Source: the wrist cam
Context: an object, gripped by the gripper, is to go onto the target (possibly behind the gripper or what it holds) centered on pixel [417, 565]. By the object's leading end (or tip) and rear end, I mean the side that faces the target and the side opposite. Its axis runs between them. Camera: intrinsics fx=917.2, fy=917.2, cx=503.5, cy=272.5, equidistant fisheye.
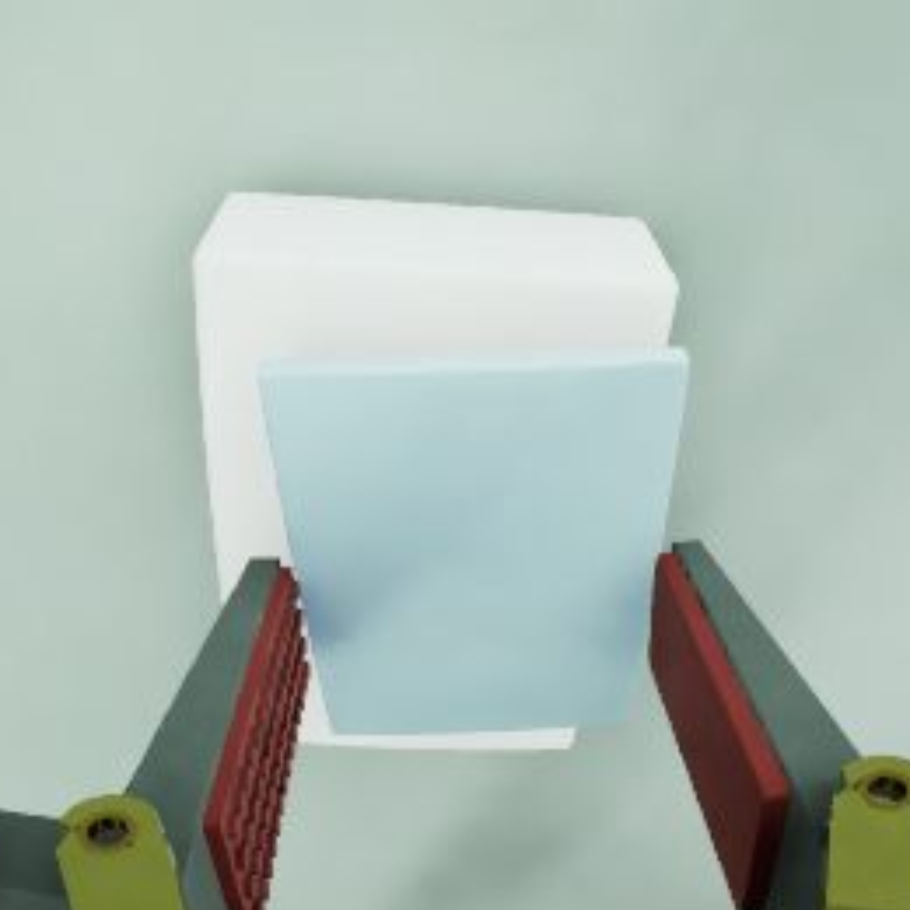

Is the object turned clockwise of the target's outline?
No.
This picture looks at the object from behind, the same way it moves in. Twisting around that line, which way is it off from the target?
Counterclockwise.
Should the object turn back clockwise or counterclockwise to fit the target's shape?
clockwise
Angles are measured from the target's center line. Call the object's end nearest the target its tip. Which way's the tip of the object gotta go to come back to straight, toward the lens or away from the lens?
Away
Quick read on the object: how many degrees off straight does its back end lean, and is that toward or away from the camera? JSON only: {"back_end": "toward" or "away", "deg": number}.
{"back_end": "away", "deg": 4}
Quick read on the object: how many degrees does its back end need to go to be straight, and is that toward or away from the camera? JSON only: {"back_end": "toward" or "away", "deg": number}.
{"back_end": "toward", "deg": 4}
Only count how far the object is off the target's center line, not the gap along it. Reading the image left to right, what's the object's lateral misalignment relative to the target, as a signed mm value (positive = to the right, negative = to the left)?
+9 mm
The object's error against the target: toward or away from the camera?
Toward
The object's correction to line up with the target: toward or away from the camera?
Away
